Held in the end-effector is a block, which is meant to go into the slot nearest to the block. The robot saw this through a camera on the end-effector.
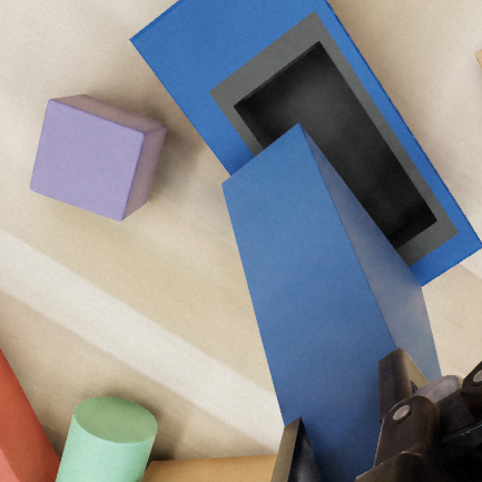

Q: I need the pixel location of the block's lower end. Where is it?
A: (324,235)
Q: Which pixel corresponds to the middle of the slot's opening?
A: (338,165)
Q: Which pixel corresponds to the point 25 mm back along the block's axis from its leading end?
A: (322,256)
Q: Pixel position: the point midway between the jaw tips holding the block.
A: (364,411)
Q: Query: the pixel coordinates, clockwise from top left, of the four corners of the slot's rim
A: (232,105), (319,40), (438,222), (355,276)
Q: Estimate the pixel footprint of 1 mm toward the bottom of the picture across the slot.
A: 2.7
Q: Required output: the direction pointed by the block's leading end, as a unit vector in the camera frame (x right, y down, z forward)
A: [-0.04, -0.41, 0.91]
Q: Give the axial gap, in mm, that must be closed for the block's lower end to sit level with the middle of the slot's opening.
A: Can't tell exactly when looking along the axis: probably 0 to 29 mm. A look from the side would settle it.
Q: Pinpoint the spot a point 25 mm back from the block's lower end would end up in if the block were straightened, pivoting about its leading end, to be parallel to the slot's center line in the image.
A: (320,252)
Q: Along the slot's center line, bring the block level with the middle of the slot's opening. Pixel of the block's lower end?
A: (325,230)
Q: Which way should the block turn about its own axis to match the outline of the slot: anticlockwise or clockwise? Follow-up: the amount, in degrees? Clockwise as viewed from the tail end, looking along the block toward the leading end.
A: 2 degrees clockwise
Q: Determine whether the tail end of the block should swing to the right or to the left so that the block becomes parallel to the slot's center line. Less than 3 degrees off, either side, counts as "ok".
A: ok
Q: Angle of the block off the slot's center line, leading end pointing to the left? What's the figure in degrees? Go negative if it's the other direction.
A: 1
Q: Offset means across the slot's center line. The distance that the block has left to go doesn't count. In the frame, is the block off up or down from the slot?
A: down
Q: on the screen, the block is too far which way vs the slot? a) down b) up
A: a
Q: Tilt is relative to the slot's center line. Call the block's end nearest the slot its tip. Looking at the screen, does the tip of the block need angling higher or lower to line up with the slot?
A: Lower
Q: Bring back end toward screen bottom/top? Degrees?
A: Toward screen top, 3°
